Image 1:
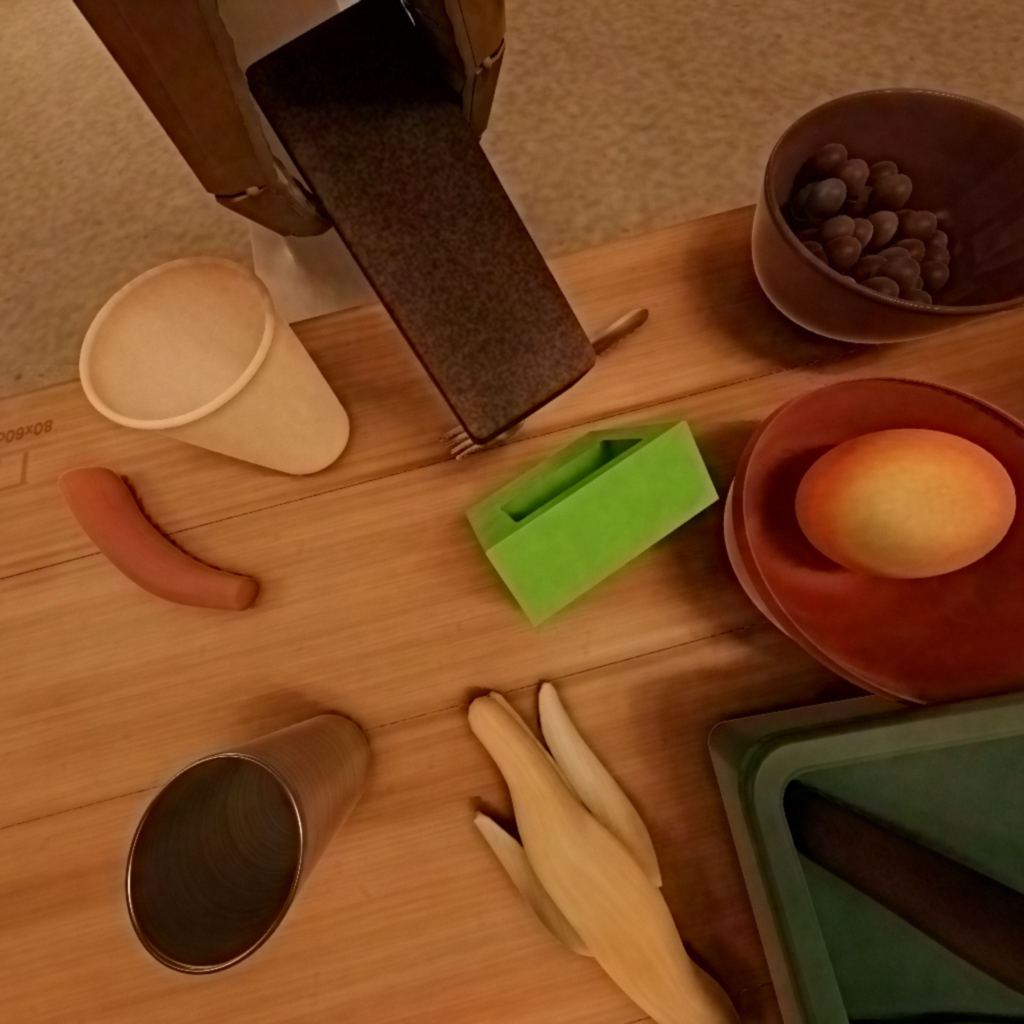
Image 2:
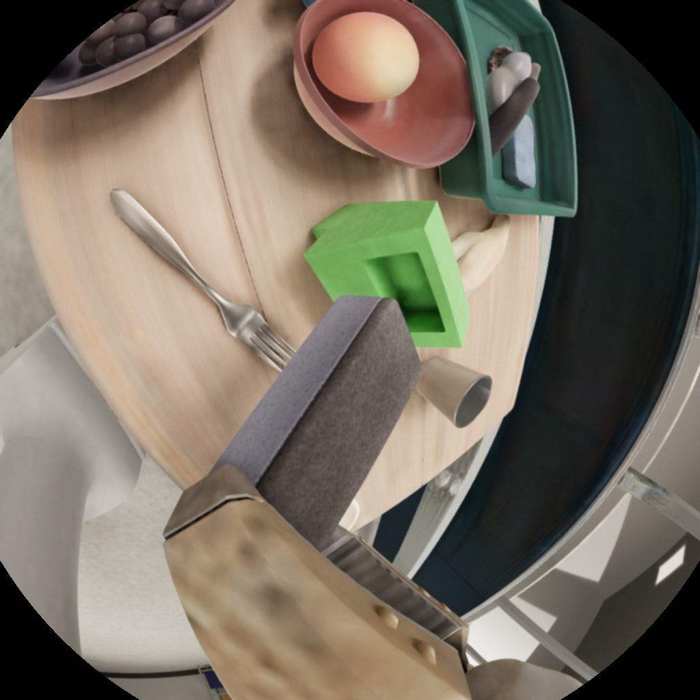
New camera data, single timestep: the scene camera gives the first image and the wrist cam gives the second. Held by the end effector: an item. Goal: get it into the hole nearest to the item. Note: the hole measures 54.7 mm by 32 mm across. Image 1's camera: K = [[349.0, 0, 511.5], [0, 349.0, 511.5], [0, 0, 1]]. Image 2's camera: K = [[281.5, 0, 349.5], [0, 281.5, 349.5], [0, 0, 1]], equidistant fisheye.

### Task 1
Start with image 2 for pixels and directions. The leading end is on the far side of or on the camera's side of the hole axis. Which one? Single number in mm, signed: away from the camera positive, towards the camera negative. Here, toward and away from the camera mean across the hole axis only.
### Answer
-1

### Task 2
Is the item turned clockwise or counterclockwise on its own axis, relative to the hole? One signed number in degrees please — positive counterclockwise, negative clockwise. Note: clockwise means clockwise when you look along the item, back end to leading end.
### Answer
-4

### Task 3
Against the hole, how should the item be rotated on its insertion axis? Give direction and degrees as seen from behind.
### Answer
Anticlockwise 4°

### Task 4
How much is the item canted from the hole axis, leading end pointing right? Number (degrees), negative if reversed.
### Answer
6

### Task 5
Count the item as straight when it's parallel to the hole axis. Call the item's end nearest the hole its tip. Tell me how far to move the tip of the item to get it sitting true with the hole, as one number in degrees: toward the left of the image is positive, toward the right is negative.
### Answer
6°

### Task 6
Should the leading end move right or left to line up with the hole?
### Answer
right

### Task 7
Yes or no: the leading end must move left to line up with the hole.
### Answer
no

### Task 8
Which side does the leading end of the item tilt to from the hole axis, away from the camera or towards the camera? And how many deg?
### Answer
5° towards

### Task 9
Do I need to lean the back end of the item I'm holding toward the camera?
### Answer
Yes.
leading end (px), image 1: (533, 411)
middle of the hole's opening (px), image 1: (565, 476)
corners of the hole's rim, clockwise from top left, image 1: (499, 507), (602, 440), (645, 438), (516, 523)
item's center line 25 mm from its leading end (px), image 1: (497, 351)
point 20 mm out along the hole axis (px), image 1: (540, 431)
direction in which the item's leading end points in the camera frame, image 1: [0.54, 0.83, 0.14]
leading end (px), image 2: (387, 332)
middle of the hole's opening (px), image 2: (406, 297)
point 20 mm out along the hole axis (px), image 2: (395, 323)
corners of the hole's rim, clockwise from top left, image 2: (360, 260), (417, 250), (446, 332), (397, 332)
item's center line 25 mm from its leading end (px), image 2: (362, 373)
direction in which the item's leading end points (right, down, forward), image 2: [0.50, -0.75, 0.43]
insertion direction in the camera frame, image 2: [0.40, -0.76, 0.51]
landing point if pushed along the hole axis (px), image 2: (403, 295)
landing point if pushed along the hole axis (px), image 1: (567, 474)

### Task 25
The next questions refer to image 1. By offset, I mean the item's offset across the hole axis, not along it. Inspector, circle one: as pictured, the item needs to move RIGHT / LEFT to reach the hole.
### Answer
Left

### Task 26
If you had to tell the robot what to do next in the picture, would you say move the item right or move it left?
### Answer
I'd say move it left.
